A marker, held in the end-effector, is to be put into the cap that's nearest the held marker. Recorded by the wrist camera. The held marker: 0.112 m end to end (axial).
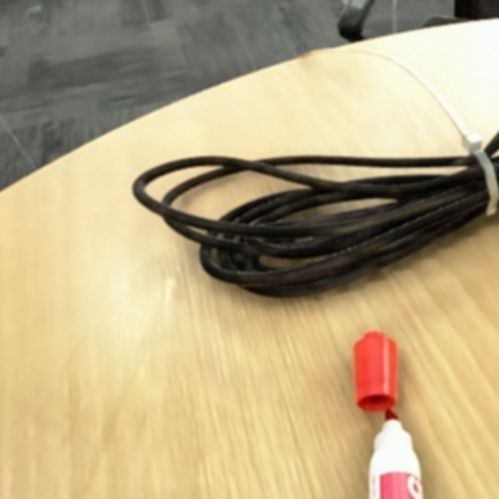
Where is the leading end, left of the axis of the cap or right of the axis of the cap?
right

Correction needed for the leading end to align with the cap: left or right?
left

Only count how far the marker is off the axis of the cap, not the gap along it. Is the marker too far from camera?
Yes

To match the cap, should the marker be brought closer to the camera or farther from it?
Closer

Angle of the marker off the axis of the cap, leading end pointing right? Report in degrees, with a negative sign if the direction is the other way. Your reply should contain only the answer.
0

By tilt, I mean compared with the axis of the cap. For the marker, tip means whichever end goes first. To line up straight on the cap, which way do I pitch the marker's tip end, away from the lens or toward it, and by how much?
Toward the lens, 16°

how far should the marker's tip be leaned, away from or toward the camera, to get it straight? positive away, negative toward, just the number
-16°

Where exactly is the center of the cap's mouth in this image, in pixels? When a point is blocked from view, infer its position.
(376, 403)

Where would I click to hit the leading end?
(389, 411)

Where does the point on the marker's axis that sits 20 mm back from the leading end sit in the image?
(391, 457)

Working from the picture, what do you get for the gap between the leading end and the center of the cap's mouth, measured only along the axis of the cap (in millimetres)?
1.9

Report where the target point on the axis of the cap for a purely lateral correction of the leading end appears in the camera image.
(376, 407)

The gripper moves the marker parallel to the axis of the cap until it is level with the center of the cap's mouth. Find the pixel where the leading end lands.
(389, 406)
